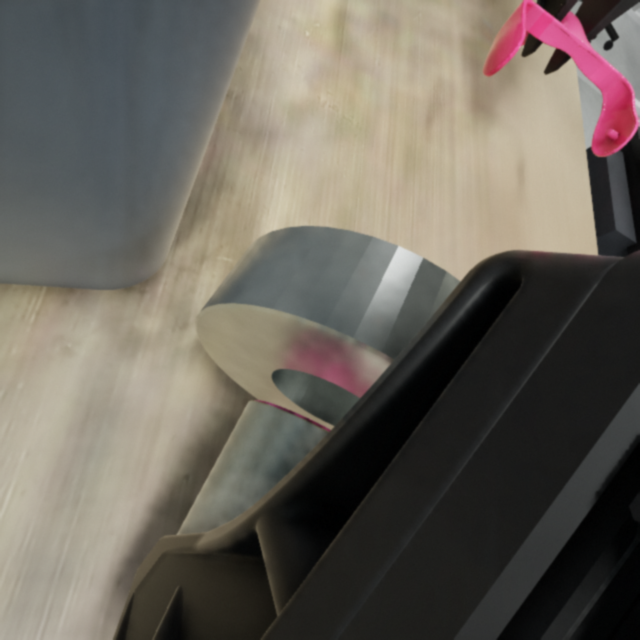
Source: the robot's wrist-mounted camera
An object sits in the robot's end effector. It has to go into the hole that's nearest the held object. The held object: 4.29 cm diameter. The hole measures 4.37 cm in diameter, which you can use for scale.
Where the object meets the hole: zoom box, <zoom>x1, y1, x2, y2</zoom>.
<zoom>200, 290, 470, 560</zoom>
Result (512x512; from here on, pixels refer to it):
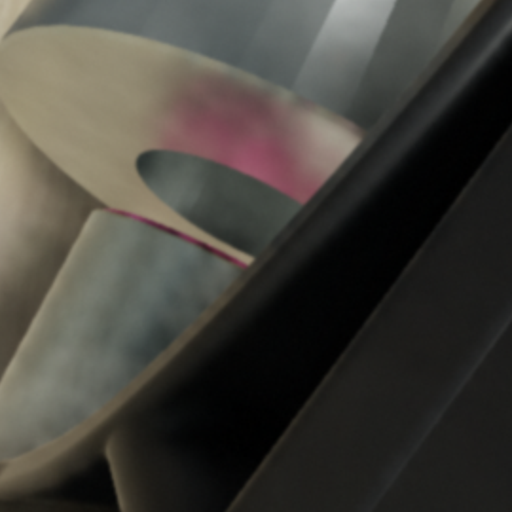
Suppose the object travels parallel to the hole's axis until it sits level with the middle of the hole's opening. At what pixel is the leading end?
(229, 214)
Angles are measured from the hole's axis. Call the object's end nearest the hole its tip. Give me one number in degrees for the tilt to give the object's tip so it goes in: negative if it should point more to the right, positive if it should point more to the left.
-2°
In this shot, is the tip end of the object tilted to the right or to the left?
It's tilted to the left.
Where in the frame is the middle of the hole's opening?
(244, 219)
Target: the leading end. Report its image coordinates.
(205, 262)
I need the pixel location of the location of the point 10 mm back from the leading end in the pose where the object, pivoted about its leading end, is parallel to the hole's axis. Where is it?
(178, 317)
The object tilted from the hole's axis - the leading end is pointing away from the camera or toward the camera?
Toward
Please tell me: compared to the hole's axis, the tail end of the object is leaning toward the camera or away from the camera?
Away
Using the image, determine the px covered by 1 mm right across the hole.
5.7
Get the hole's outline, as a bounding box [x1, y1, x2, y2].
[136, 149, 361, 281]
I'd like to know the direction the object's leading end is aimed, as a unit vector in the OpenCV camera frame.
[0.42, -0.82, 0.38]
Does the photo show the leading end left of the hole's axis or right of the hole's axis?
Left
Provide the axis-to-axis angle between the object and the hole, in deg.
5°
